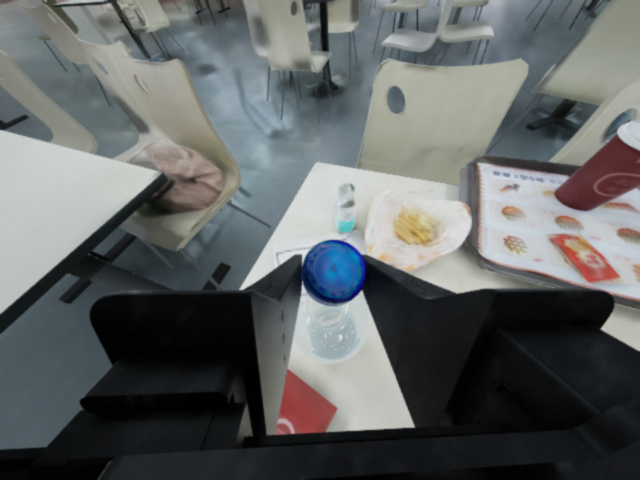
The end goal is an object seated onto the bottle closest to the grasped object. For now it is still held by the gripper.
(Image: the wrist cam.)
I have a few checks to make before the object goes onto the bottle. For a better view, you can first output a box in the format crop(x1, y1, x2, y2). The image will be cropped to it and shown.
crop(290, 230, 410, 350)
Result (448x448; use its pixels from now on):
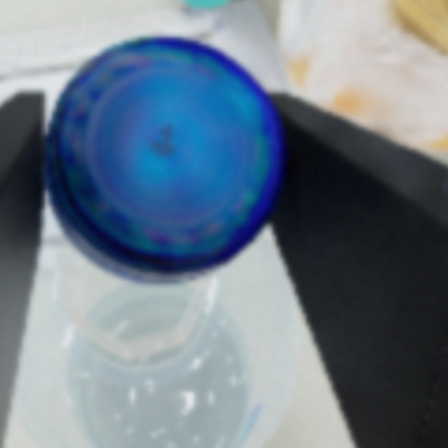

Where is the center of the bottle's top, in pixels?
(133, 266)

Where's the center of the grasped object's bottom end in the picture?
(154, 170)

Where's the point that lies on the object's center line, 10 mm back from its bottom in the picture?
(163, 154)

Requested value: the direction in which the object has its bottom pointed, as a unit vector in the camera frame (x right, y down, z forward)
[-0.07, 0.38, 0.92]

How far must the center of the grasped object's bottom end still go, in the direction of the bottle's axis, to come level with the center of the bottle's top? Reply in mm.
Hard to tell when looking along the axis: probably 19 to 33 mm. A look from the side would help.

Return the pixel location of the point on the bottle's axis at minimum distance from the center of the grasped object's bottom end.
(122, 222)

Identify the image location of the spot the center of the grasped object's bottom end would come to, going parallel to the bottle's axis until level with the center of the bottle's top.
(159, 222)

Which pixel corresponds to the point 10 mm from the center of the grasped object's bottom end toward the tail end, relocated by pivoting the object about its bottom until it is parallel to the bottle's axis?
(151, 143)

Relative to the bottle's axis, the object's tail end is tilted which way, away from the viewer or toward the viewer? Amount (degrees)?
10° toward

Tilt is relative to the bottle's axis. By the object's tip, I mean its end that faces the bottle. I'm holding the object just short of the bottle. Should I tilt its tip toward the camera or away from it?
Toward the camera.

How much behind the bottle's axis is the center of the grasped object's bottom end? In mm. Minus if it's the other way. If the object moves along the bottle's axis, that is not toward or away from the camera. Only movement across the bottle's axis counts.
6.9

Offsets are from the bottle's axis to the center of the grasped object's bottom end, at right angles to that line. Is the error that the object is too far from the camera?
Yes

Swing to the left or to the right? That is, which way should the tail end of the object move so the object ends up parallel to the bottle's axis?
left

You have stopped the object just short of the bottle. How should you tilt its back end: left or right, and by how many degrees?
Left, 8°

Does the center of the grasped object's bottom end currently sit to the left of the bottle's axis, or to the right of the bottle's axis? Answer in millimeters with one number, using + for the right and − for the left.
5.8
